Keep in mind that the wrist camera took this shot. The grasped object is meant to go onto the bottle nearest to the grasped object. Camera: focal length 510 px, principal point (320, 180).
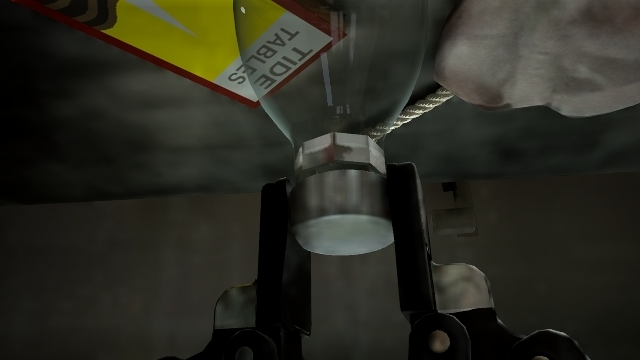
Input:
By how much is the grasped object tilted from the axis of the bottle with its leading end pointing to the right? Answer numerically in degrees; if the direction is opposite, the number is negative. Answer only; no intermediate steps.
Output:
0
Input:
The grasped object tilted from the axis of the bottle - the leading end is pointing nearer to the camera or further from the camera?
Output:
Further
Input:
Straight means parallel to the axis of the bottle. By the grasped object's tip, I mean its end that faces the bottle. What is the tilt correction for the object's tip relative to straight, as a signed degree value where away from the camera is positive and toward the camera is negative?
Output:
-2°
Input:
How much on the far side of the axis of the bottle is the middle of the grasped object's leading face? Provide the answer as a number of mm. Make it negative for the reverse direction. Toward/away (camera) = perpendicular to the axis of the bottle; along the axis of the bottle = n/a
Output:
+2.8
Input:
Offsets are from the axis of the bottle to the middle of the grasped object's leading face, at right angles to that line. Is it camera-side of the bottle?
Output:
No.
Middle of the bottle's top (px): (340, 182)
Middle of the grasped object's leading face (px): (343, 196)
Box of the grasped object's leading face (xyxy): [289, 168, 397, 219]
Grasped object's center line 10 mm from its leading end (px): (345, 230)
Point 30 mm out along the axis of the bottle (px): (345, 291)
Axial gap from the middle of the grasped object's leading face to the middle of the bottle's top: 3.0 mm
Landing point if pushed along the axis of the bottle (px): (343, 186)
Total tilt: 2 degrees
